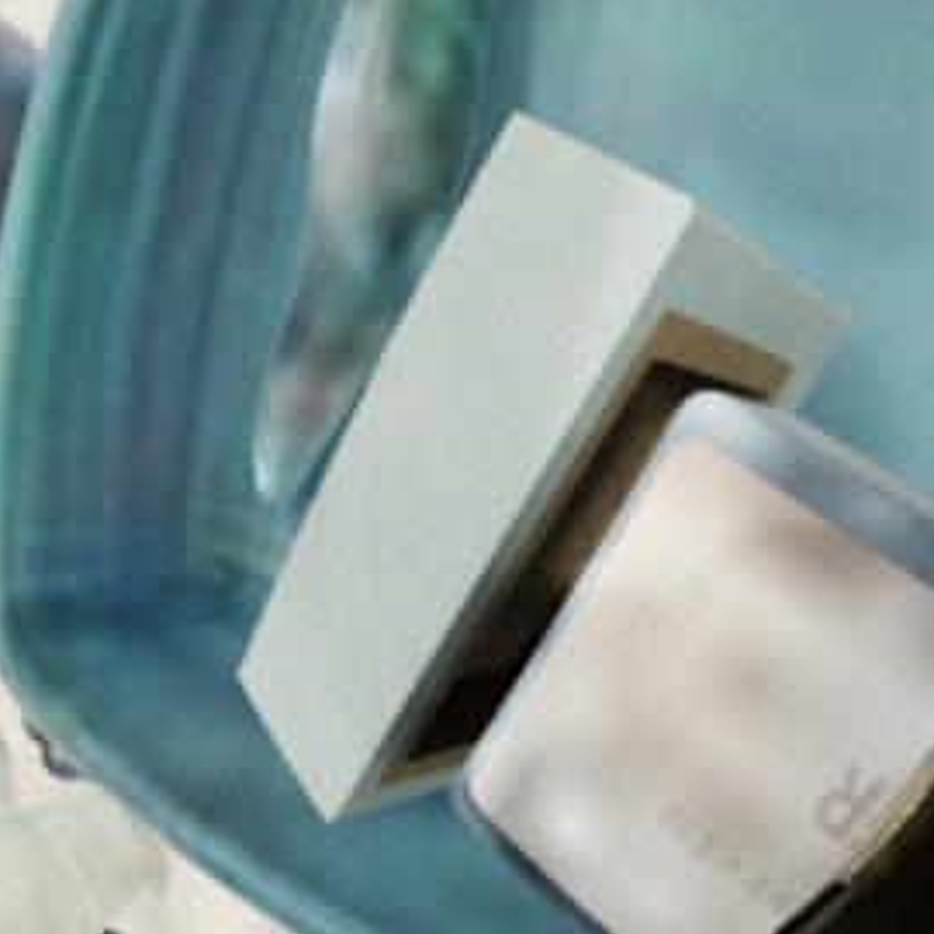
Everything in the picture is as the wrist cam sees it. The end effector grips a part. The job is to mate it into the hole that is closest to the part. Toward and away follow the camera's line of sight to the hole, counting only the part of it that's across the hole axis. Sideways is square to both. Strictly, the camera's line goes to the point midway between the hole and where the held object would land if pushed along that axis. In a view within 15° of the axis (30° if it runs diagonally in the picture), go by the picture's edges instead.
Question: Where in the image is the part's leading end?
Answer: [618, 605]
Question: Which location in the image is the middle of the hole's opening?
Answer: [591, 583]
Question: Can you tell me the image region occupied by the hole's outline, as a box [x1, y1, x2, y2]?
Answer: [401, 357, 770, 763]
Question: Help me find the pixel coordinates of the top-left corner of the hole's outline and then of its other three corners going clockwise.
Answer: [651, 357], [770, 394], [554, 717], [401, 763]
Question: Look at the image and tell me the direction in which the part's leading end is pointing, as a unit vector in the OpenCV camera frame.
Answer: [-0.71, -0.44, 0.55]
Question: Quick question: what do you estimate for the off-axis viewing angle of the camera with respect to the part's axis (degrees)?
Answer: 70°
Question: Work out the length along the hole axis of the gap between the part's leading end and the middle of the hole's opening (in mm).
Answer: 8 mm
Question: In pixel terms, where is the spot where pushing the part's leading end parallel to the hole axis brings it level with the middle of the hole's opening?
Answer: [578, 567]
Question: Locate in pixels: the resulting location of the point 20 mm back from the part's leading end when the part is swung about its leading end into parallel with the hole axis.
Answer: [733, 709]
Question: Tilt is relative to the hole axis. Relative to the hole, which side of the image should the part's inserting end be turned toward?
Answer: Right
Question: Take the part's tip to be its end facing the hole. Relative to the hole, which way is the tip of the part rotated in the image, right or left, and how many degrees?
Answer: Left, 4 degrees
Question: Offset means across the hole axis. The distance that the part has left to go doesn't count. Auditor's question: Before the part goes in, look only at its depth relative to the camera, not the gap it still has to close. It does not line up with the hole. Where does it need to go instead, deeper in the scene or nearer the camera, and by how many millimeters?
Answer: Deeper in the scene, 7 mm
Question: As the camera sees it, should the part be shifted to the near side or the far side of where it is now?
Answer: the far side
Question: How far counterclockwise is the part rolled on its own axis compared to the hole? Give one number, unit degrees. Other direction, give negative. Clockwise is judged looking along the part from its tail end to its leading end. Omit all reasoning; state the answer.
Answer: -1
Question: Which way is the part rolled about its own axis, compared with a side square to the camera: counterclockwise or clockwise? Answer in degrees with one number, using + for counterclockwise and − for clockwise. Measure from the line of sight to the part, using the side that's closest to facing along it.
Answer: 24
